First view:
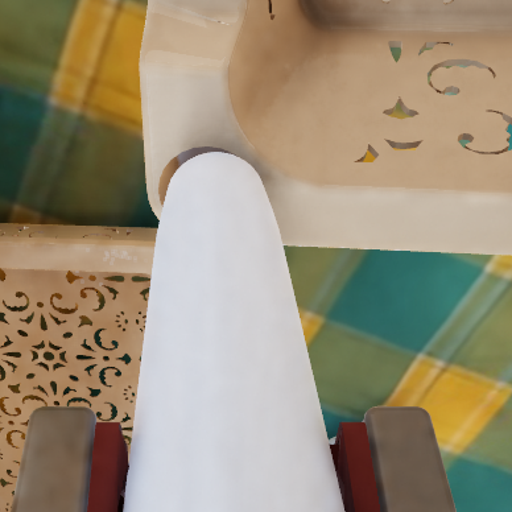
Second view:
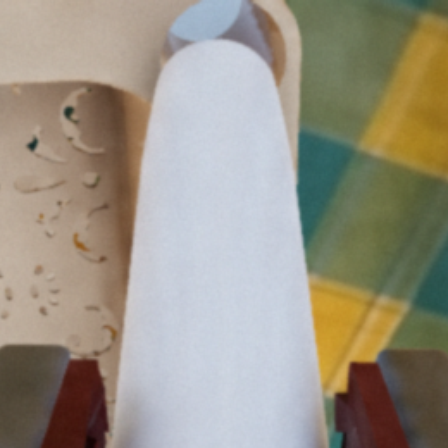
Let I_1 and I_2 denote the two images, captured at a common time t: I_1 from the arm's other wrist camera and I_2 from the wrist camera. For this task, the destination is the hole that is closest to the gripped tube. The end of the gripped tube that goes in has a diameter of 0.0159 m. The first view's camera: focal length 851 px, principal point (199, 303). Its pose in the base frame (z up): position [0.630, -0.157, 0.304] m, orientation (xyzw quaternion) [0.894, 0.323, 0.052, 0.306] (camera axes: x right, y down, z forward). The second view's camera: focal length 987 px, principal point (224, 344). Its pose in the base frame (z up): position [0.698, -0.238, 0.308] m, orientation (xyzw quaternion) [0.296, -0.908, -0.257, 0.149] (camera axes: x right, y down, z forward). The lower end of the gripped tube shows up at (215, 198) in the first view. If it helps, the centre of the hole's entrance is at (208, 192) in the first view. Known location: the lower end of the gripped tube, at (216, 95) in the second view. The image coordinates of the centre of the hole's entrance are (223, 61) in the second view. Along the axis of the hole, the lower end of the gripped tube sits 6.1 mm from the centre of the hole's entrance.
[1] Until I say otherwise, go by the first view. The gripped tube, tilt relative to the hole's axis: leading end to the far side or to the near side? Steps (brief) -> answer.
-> Leading end at (215, 198)
50 mm back along its center line: (225, 374)
If it were straight, that would be at (173, 425)
The difference has a component of 55.0 px to the near side
At about 7.15 px/mm, that's 55.0 / 7.15 = 7.7 mm
Its back end leans asin(7.7 / 50) = 9° that way, so its leading end points to the far side
Answer: Far side
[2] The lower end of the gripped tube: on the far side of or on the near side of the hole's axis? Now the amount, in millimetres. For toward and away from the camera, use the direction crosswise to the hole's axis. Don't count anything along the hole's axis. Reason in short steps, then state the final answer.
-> The first view: leading end at (215, 198), hole at (208, 192)
The second view: leading end at (216, 95), hole at (223, 61)
Let g be the gap along the axis, d the offset away from the first view's camera, and s the offset to the right in the first view
s ≈ 1.3 mm
In the first view it looks 0.7 mm out along the axis: 0.48 g + 0.88 d - 0.01 s = 0.7
In the second view it looks 3.5 mm out along the axis: 0.33 g - 0.82 d - 0.47 s = 3.5
Solving: g = 6.1 mm, d = -2.5 mm
Answer: Near side, 2.5 mm
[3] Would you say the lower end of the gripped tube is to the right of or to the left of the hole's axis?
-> Right
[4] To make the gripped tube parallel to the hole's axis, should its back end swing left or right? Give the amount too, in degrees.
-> Left, 5°
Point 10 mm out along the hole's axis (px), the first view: (202, 224)
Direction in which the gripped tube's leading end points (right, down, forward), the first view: [0.00, -0.46, 0.89]
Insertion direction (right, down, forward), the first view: [0.10, -0.58, 0.81]
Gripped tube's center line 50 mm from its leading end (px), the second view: (218, 368)
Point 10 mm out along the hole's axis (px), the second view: (233, 87)
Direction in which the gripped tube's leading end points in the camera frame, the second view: [-0.01, -0.67, 0.74]
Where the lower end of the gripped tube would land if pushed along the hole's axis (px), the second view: (211, 78)
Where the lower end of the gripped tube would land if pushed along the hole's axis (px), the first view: (219, 180)
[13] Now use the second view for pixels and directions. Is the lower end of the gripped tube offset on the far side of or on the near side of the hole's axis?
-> Far side
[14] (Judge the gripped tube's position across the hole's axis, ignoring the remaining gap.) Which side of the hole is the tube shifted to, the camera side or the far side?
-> The far side, 1.6 mm.
